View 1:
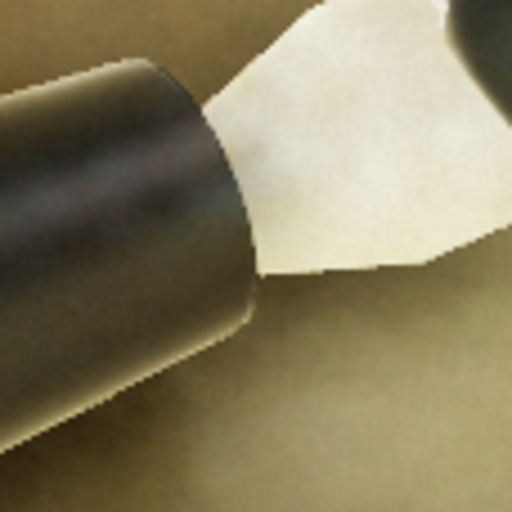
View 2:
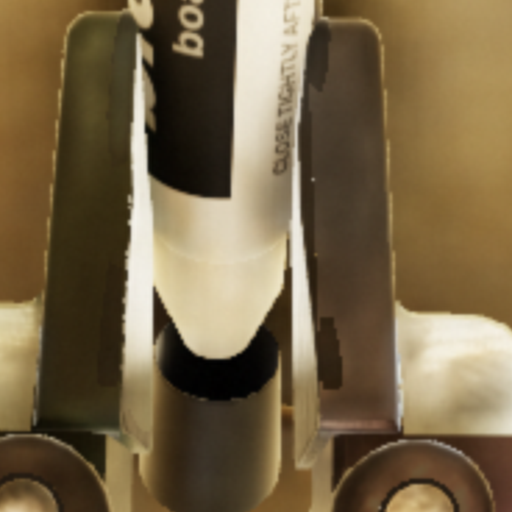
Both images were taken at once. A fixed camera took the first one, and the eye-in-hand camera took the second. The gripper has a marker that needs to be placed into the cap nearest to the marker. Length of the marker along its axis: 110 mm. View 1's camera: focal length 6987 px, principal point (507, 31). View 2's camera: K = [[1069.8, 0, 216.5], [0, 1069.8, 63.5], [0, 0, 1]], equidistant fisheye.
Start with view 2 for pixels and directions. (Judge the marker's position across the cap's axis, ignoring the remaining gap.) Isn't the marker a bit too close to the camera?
No
